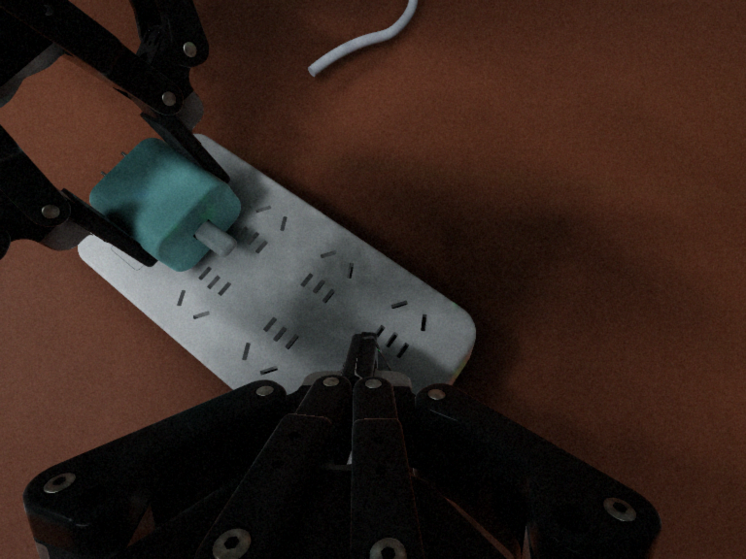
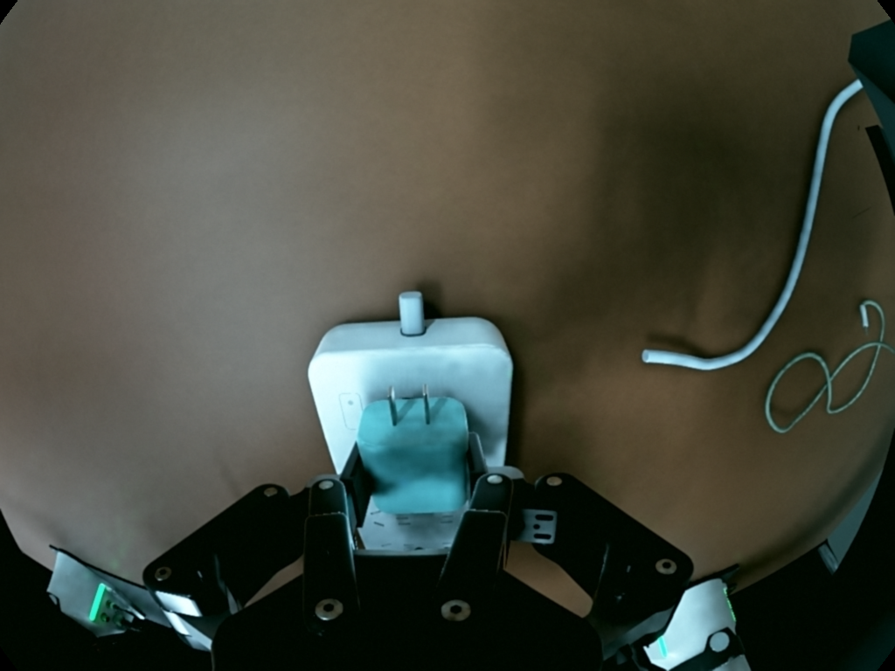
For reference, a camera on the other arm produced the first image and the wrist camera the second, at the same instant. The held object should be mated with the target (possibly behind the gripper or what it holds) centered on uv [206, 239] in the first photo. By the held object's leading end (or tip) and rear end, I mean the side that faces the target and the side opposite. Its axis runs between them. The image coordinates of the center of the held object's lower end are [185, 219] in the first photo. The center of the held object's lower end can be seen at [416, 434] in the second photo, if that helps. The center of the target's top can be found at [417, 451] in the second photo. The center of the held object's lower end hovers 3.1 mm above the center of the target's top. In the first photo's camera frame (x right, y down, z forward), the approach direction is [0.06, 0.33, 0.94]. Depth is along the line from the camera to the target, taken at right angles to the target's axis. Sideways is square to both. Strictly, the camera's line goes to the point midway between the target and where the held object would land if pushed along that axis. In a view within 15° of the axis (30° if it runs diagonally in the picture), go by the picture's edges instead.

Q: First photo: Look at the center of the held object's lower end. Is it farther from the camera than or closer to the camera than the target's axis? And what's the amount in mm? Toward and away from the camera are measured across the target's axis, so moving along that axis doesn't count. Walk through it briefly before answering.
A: The first photo: leading end at [185, 219], target at [206, 239]
The second photo: leading end at [416, 434], target at [417, 451]
Let g be the gap along the axis, d the offset away from the first photo's camera, and s the offset downward in the first photo
s ≈ 0.2 mm
In the first photo it looks 13.0 mm out along the axis: 0.58 g + 0.81 d = 13.0
In the second photo it looks -7.6 mm out along the axis: 0.71 g - 0.7 d = -7.6
Solving: g = 3.0 mm, d = 13.9 mm
=> farther, 13.9 mm
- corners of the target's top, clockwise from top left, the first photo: [65, 246], [190, 124], [353, 231], [227, 385]
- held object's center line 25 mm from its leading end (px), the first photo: [155, 192]
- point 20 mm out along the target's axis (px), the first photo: [185, 219]
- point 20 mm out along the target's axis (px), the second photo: [416, 482]
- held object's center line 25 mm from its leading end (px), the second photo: [416, 476]
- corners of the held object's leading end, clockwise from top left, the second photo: [371, 399], [454, 394], [456, 463], [385, 467]
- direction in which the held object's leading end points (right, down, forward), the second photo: [-0.05, -0.47, 0.88]
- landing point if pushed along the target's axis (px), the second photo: [416, 429]
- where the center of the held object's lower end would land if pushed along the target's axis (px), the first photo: [188, 222]
